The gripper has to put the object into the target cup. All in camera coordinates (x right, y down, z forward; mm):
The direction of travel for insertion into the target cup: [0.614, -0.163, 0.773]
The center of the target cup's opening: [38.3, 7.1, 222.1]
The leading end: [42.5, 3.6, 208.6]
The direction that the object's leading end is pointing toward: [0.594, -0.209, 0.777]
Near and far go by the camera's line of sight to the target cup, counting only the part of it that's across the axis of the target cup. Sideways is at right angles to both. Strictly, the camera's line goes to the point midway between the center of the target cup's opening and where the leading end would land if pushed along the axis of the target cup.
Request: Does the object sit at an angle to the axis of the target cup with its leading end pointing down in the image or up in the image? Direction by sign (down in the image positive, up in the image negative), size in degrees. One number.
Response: -3

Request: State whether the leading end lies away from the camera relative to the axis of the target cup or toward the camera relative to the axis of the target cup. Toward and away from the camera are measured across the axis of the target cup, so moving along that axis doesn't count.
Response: Toward

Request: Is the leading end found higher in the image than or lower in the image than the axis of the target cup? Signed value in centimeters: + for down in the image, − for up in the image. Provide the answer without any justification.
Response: -0.1
